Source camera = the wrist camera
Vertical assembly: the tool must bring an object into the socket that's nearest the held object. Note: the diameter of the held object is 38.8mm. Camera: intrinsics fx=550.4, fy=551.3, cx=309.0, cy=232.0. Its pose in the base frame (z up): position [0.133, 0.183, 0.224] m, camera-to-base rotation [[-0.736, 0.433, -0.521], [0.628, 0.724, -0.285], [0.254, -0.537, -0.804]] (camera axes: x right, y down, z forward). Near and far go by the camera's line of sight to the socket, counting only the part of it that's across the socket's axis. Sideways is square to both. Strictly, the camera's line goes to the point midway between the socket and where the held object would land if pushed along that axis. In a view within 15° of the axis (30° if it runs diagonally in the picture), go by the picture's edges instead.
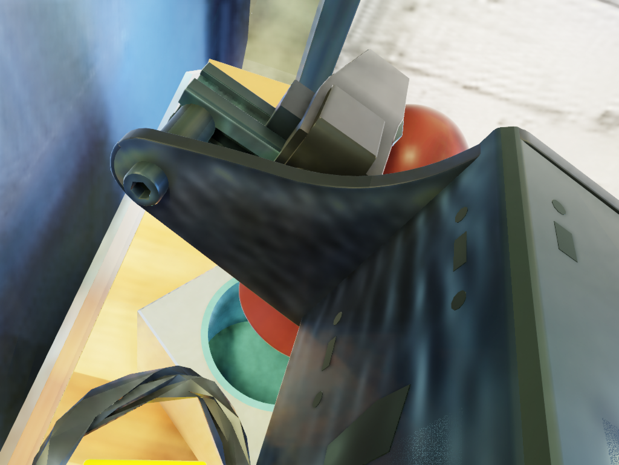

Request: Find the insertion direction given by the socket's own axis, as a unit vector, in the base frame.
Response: [0.00, 0.00, -1.00]

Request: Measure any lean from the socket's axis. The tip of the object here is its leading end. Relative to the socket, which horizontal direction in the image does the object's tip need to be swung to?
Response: Right

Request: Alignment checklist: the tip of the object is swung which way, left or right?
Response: left

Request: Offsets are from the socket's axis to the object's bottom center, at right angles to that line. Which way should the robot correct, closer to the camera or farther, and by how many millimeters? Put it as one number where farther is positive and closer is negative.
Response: -6 mm

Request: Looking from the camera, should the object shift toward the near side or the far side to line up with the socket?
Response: Near side

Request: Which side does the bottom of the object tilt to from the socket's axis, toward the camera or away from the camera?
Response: Toward

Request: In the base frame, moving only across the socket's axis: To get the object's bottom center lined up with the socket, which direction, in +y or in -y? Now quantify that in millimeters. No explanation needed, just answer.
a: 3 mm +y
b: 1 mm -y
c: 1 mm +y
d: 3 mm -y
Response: c

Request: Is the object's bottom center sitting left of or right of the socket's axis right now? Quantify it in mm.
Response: Right, 1 mm

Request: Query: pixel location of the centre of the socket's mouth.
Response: [278, 334]

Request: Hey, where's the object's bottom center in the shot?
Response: [296, 308]

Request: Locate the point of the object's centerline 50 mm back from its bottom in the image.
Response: [390, 188]

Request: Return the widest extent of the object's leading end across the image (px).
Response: 129 px

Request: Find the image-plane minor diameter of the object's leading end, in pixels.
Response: 86 px

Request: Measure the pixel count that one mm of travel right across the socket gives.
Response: 3.2

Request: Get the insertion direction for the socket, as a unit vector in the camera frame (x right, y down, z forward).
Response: [-0.25, 0.54, 0.80]

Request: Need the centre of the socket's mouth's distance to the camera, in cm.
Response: 17.3 cm

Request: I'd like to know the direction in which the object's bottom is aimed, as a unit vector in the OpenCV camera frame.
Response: [-0.48, 0.67, 0.56]

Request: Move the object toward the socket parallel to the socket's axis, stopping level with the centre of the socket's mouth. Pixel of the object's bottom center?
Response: [289, 322]
